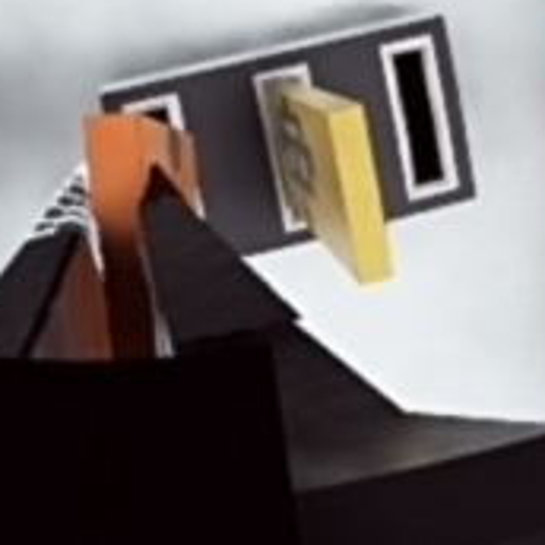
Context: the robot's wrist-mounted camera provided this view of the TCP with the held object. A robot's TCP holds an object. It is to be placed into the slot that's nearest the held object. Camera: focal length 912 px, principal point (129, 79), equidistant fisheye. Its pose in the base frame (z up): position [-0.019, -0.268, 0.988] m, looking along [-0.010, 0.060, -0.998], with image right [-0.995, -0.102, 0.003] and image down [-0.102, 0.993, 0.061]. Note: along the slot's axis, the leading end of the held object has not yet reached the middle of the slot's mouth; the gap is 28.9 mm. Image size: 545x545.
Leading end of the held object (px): (183, 210)
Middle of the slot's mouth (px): (167, 179)
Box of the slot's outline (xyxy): [130, 102, 202, 253]
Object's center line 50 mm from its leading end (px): (158, 226)
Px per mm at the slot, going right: 3.9
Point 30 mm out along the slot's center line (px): (173, 202)
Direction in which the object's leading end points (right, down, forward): [0.14, 0.09, 0.99]
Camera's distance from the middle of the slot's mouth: 23.2 cm
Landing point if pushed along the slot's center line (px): (176, 187)
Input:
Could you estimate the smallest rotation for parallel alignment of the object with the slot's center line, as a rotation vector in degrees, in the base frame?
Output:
[-8, -9, 0]
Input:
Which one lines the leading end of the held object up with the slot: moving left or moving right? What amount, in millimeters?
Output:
Left, 2 mm
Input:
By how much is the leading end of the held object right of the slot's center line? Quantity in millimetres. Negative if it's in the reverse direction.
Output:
2
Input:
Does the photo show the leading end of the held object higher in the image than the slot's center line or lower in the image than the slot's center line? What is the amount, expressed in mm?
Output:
Lower, 2 mm
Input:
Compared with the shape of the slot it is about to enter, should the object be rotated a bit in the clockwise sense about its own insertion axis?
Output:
No
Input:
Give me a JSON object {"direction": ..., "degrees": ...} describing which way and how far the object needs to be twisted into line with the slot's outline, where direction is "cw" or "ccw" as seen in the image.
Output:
{"direction": "ccw", "degrees": 7}
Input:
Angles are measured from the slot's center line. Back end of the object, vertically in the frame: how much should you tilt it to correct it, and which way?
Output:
9°, down
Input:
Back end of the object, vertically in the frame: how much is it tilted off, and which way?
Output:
9°, up
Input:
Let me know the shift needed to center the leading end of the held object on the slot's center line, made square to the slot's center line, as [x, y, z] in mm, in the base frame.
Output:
[2.6, -2.0, 0.0]
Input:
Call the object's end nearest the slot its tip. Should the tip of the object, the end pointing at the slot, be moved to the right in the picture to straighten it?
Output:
No
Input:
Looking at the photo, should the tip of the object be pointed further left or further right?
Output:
It should be pointed further left.
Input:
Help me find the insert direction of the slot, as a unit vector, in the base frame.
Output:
[0.00, 0.00, -1.00]
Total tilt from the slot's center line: 12°
